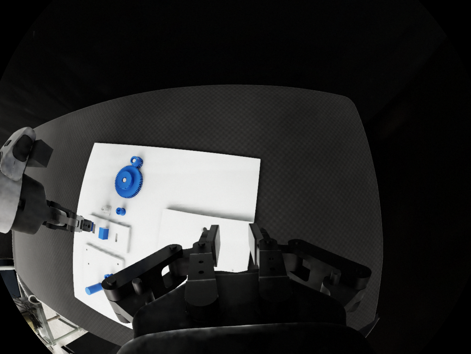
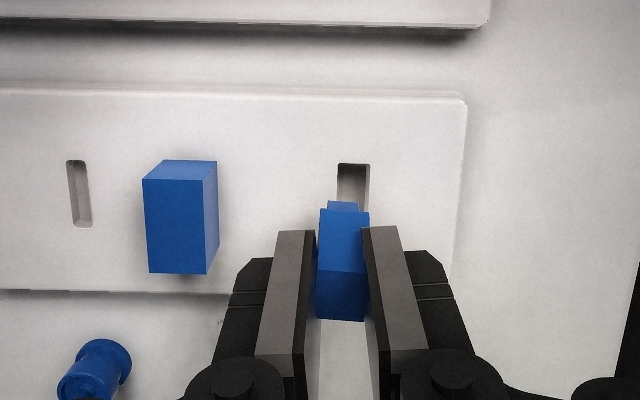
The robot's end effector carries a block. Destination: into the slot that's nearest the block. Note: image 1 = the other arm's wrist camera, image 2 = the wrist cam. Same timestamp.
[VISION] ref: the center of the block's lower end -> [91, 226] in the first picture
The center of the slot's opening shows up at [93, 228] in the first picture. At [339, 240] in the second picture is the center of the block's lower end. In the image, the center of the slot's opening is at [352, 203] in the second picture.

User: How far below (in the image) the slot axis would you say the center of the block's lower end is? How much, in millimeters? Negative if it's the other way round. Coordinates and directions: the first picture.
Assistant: -4
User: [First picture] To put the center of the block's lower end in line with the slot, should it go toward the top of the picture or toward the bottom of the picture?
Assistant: Down
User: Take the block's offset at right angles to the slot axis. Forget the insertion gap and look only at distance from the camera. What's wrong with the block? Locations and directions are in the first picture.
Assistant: Too close to the camera.
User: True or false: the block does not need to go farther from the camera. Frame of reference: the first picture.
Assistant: False
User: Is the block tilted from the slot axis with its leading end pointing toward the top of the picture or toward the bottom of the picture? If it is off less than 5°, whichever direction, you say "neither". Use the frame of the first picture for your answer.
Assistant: neither
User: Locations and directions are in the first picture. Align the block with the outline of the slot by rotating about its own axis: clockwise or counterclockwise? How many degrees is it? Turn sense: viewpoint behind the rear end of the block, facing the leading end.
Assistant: 4° counterclockwise
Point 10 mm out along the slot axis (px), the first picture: [90, 228]
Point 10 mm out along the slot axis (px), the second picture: [354, 218]
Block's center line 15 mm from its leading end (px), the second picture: [340, 270]
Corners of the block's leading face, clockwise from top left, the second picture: [327, 200], [358, 202], [350, 279], [320, 277]
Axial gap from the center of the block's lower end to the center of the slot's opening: 10 mm
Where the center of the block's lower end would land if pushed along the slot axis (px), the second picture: [338, 224]
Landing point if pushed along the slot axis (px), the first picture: [95, 226]
